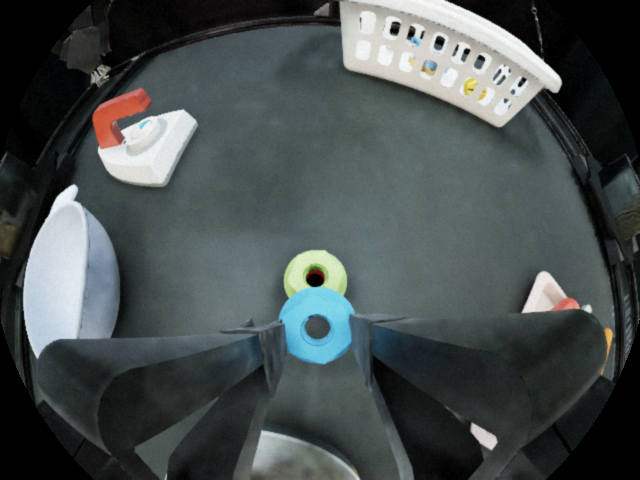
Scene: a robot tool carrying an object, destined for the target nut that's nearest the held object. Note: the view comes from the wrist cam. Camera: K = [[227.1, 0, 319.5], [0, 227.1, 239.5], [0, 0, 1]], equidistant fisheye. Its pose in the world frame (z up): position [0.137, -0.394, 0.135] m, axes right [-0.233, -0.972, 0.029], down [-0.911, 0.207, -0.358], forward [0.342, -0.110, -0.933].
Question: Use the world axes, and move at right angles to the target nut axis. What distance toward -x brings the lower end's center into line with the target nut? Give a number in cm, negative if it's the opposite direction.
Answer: -2.34
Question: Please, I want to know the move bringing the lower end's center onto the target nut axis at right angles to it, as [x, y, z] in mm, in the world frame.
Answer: [23.4, -4.8, 0.0]
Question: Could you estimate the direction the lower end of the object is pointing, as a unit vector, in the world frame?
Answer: [0.12, -0.06, -0.99]
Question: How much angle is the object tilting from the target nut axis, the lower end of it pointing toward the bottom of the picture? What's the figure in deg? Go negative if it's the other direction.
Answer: -8
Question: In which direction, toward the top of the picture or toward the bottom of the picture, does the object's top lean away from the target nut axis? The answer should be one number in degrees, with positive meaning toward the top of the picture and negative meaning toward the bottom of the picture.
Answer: -8
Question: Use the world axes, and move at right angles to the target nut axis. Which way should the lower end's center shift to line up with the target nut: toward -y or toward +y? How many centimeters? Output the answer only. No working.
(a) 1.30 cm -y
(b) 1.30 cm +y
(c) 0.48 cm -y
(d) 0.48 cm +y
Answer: c
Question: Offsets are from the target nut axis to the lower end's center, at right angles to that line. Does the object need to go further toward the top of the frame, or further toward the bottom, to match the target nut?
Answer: Further toward the top
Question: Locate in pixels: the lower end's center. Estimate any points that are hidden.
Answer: x=317, y=325
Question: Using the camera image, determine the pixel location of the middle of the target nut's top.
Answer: x=315, y=275
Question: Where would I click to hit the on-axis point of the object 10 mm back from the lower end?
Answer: x=317, y=329
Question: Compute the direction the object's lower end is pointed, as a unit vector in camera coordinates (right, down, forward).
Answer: [0.01, 0.23, 0.97]
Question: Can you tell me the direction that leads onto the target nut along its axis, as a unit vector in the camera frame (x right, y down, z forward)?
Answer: [-0.03, 0.36, 0.93]
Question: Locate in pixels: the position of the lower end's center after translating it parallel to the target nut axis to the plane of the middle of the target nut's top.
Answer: x=317, y=325
